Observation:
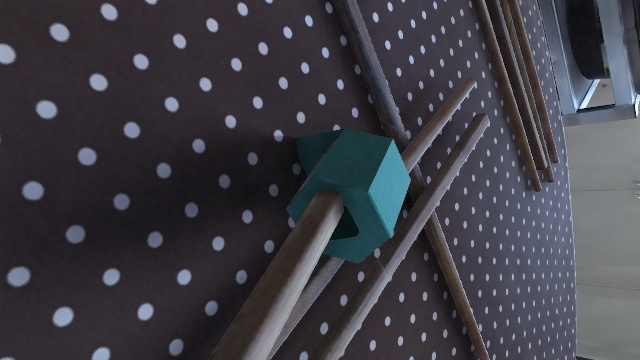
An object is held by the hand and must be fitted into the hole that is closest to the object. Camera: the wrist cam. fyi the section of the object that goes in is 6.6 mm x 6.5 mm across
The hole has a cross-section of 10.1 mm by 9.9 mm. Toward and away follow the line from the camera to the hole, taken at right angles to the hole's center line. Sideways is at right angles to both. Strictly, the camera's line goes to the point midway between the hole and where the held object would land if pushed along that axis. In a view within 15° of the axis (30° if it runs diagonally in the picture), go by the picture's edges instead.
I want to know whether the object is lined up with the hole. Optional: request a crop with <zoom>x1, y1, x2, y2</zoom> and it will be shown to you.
<zoom>220, 120, 410, 310</zoom>
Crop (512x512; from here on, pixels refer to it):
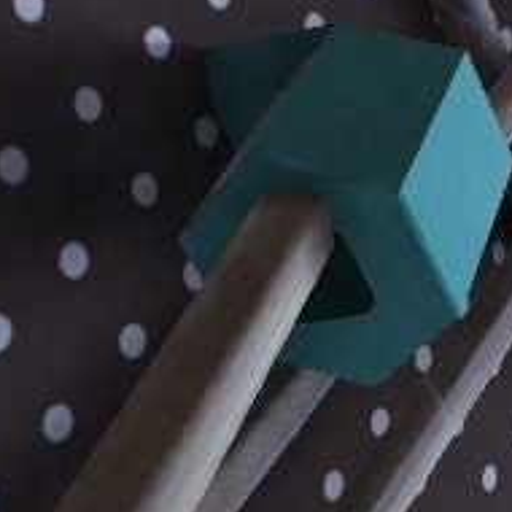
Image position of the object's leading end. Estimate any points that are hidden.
[297, 220]
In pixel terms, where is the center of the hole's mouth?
[313, 277]
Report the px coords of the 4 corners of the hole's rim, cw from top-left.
[245, 244], [338, 225], [382, 311], [290, 326]
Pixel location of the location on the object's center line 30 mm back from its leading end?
[161, 443]
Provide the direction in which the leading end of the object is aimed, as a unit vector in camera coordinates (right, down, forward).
[0.33, -0.48, 0.81]
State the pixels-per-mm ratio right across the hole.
10.8
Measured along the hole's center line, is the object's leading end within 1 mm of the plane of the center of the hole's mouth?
yes
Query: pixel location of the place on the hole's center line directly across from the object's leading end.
[312, 279]
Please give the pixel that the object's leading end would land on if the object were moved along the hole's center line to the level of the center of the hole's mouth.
[298, 218]
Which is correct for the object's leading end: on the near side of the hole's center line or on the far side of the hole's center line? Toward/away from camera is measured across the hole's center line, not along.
near side
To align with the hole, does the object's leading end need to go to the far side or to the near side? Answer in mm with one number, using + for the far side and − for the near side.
6
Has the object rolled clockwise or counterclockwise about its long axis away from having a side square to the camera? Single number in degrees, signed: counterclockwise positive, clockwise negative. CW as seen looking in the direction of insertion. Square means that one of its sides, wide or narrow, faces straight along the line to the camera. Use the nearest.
35.4
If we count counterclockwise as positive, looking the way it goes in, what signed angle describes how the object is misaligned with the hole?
-15.7°
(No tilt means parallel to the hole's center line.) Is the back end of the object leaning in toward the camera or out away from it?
toward
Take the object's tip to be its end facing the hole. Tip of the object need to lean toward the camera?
Yes
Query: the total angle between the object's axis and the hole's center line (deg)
4.4 degrees
